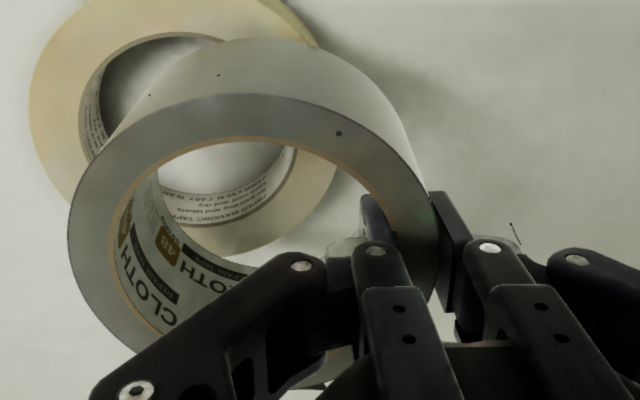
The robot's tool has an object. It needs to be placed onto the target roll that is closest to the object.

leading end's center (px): (268, 182)
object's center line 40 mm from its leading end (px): (259, 249)
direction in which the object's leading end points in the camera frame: [-0.02, -0.52, 0.86]
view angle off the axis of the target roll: 27°
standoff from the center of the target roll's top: 23.3 mm
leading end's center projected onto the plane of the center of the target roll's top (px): (267, 151)
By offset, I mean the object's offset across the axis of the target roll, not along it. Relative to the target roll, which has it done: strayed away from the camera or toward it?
away
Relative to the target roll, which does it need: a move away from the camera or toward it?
toward
